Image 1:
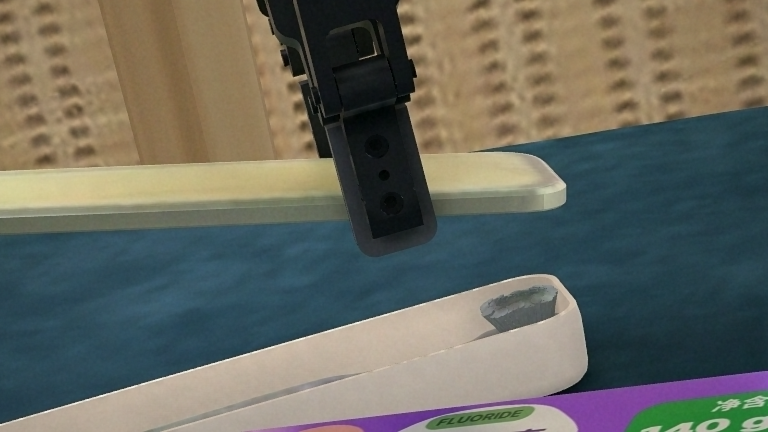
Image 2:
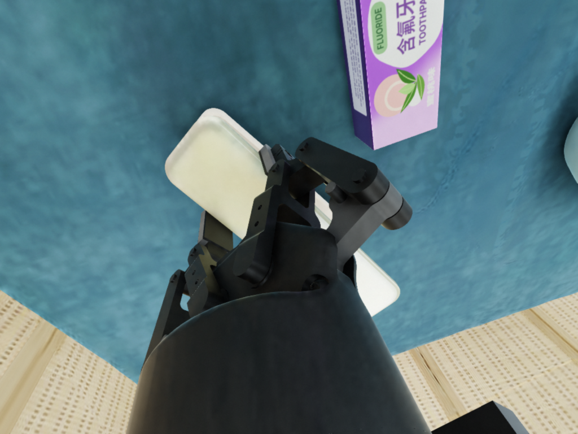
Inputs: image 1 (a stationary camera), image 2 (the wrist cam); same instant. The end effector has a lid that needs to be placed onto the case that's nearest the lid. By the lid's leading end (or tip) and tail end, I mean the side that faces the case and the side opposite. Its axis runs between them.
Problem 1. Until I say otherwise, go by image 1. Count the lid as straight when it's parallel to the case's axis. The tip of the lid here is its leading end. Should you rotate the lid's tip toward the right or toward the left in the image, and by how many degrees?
Toward the right, 14°
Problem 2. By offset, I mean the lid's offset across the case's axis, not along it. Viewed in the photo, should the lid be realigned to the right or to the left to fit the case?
Left
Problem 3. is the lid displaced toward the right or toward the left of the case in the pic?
toward the right
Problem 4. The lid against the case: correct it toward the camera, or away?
away
